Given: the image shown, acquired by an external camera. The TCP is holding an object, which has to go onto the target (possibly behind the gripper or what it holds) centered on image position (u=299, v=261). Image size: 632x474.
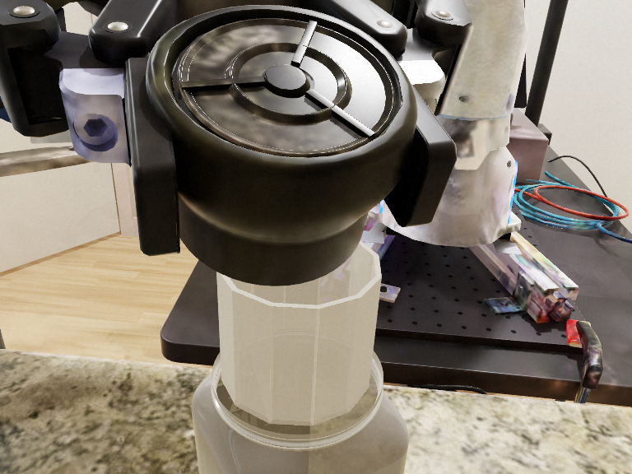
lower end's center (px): (270, 207)
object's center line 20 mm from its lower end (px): (278, 149)
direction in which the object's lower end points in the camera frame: [-0.15, 0.60, 0.79]
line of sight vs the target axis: 60 degrees
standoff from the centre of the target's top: 13.4 mm
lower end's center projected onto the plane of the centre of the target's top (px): (269, 255)
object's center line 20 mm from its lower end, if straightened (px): (270, 128)
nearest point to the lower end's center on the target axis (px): (301, 213)

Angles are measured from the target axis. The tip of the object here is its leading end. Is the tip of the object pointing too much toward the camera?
No

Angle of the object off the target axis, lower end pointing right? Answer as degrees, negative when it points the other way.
-6

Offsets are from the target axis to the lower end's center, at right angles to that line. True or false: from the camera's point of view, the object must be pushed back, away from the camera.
False

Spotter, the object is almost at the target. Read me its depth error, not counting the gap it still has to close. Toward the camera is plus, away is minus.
-2.9 mm
